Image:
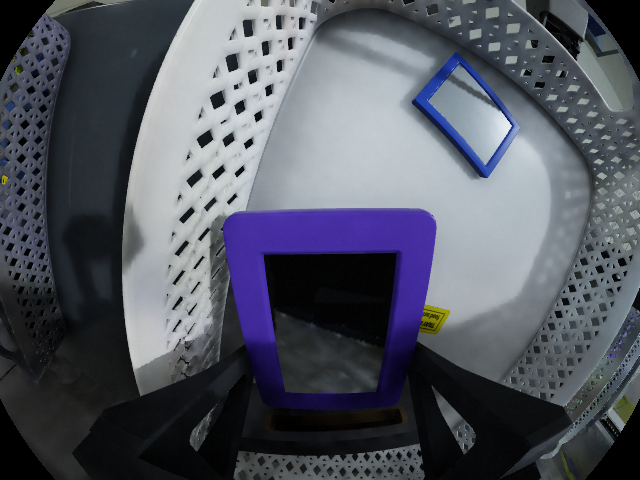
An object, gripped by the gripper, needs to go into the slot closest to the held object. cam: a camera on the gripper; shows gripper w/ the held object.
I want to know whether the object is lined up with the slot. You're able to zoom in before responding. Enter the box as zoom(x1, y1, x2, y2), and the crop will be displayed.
zoom(210, 160, 520, 470)
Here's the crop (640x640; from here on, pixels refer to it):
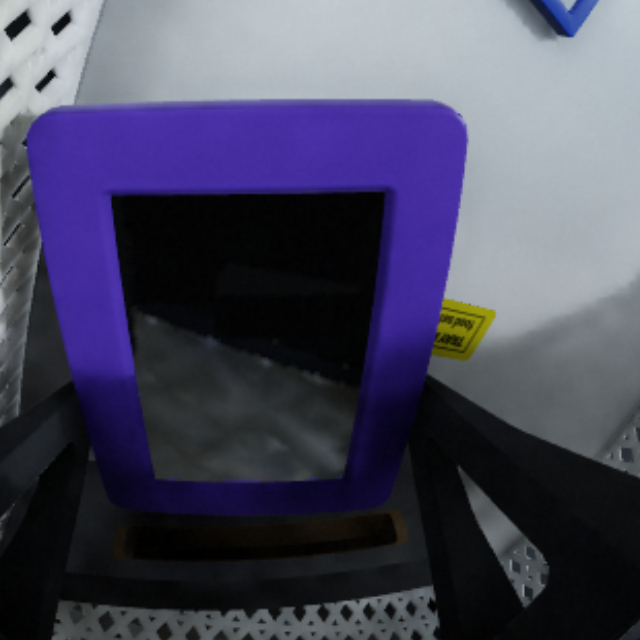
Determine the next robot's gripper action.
Roll the object 2° counterclockwise, as seen from its rear end. Move the object 3.1 mm right and 1.8 mm closer to the camera. Then slide it straight in.
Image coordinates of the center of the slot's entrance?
[260, 542]
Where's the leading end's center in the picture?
[248, 506]
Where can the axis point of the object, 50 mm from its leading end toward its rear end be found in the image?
[249, 375]
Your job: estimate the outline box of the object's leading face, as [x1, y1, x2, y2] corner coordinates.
[116, 489, 381, 510]
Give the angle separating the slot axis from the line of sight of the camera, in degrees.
30°
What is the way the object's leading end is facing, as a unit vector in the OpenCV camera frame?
[0.03, 0.95, 0.32]
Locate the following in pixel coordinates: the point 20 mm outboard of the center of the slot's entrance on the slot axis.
[260, 506]
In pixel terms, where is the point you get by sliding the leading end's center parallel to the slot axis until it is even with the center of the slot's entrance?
[249, 537]
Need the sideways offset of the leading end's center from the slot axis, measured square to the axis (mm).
3.6 mm
